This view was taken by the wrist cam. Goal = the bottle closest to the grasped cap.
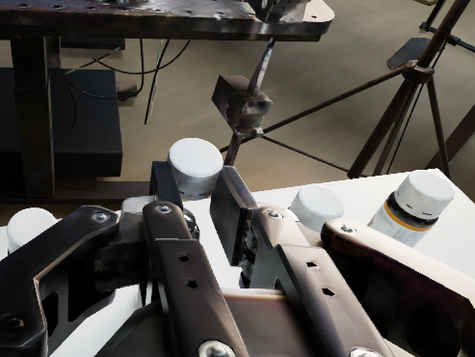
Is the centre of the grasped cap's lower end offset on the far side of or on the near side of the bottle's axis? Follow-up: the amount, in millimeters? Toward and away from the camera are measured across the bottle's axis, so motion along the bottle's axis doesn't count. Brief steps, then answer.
Lower end at [189, 179], bottle at [178, 219]
Gap along the axis ≈ 28.7 mm
Pushed straight on, it lands at [177, 223]
Its miss has a component of 4.1 px to the near side
Scale that way ≈ 1.73 px/mm
Offset = 4.1 / 1.73 = 2.4 mm
=> Near side, 2.4 mm
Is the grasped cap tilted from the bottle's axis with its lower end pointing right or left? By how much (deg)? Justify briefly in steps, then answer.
Lower end at [189, 179]
10 mm back along its center line: [194, 163]
If it were straight, that would be at [194, 161]
The difference has a component of 0.4 px right
At about 2.63 px/mm, that's 0.4 / 2.63 = 0.2 mm
Its top leans asin(0.2 / 10) = 1° that way, so its lower end points left
=> Left, 1°
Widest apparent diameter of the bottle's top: 36 px
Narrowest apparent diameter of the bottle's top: 27 px
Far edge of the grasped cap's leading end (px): [194, 160]
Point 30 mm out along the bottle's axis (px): [190, 173]
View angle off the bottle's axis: 40°
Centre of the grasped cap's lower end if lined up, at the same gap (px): [189, 175]
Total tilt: 4°
